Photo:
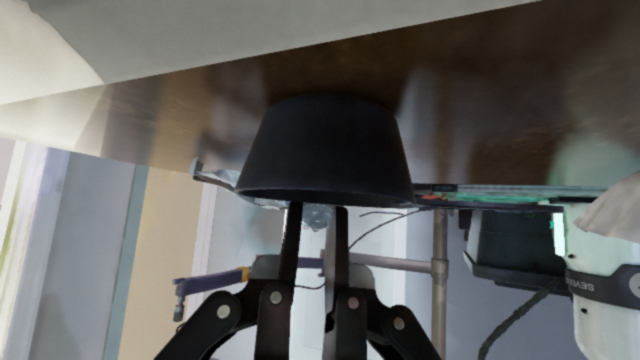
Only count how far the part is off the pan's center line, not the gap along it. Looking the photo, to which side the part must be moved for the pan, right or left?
Right
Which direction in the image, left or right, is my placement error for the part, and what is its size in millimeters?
Left, 3.6 mm
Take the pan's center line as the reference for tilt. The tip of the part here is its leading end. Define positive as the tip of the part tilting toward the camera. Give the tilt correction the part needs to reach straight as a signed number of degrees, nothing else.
25.6
